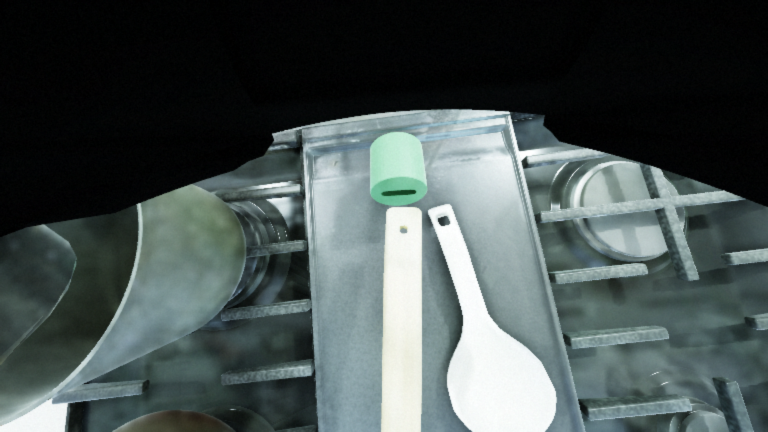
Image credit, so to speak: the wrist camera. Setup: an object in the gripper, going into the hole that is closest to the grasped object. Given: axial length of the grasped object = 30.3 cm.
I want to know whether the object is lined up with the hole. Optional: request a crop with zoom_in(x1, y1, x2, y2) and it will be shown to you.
zoom_in(290, 140, 500, 350)
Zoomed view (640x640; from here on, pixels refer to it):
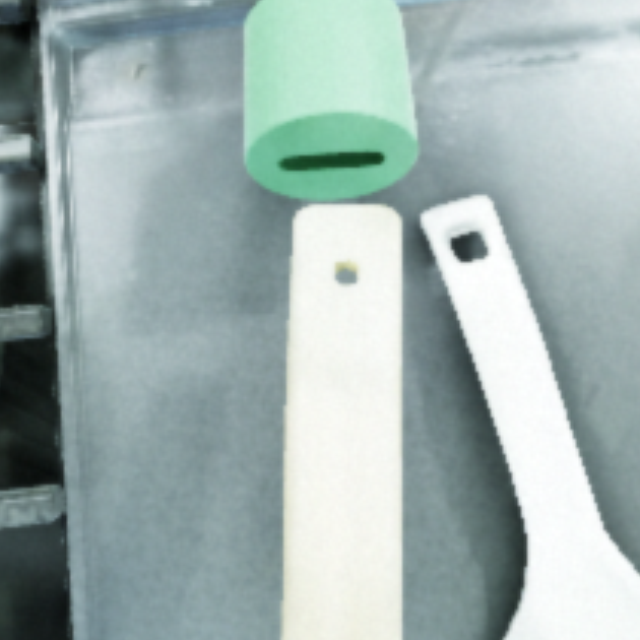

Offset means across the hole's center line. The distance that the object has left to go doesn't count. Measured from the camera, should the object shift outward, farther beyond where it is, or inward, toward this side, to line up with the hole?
Outward

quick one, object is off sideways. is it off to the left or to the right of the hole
to the right

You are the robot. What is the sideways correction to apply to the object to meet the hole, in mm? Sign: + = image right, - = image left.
-3 mm

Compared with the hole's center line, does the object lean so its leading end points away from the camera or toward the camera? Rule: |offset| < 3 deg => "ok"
ok

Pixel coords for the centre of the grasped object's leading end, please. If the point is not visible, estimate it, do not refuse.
[347, 209]

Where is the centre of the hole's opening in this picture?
[331, 161]

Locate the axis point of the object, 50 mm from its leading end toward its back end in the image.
[346, 414]

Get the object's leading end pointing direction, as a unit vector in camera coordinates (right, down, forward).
[0.04, -0.92, 0.40]

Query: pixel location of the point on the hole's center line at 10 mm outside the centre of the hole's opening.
[333, 194]

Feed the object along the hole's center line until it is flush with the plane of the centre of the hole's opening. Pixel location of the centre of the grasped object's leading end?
[342, 147]

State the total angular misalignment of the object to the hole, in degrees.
4 deg
